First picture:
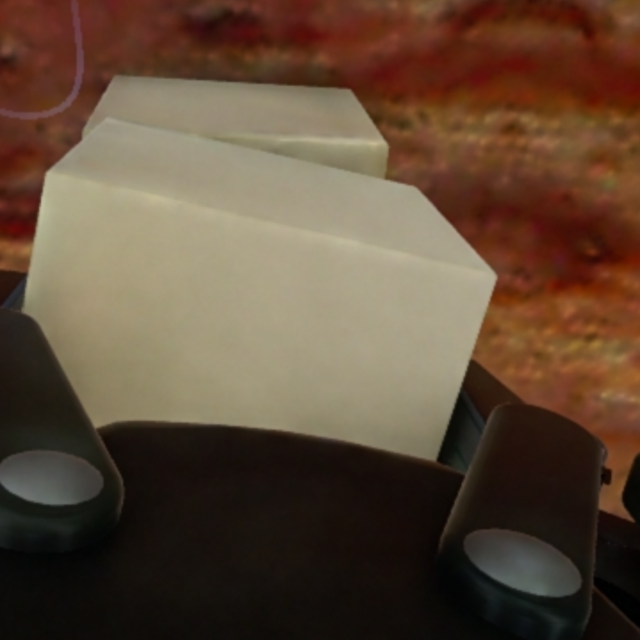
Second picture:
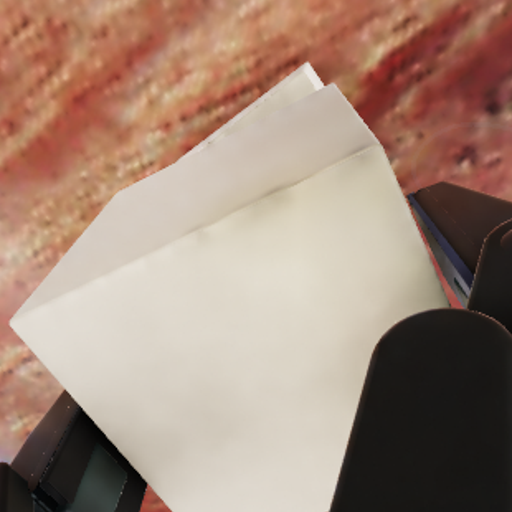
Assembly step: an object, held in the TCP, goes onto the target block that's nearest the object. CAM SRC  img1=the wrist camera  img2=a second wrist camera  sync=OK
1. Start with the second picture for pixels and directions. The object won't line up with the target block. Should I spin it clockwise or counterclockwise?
Spin it 10° counterclockwise.
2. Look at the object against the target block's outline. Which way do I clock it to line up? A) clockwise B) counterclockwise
B
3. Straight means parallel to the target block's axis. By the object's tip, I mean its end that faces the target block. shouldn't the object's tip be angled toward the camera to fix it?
no
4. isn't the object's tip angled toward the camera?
yes
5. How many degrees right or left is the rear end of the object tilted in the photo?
4° right.
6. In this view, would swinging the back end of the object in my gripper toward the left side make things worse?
No
